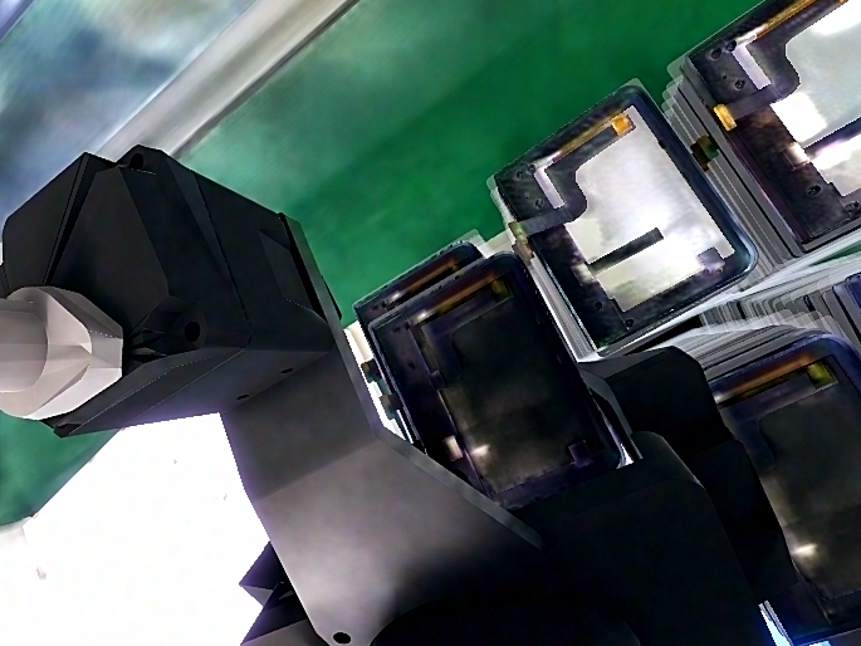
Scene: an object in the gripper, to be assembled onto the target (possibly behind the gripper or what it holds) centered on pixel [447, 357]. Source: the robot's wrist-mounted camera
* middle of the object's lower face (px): [491, 389]
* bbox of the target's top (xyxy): [350, 233, 564, 480]
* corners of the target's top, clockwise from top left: [350, 306], [469, 233], [564, 418], [426, 480]
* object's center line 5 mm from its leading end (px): [489, 390]
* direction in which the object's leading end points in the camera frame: [0.24, 0.03, 0.97]
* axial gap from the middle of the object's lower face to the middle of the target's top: 18 mm
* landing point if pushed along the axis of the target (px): [498, 386]
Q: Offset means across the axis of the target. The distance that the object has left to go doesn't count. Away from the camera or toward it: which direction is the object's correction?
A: Away from the camera.
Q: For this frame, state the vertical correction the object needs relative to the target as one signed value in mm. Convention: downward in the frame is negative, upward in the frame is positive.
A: +23 mm
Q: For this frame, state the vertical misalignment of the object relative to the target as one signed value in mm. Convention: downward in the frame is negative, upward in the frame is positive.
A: -23 mm
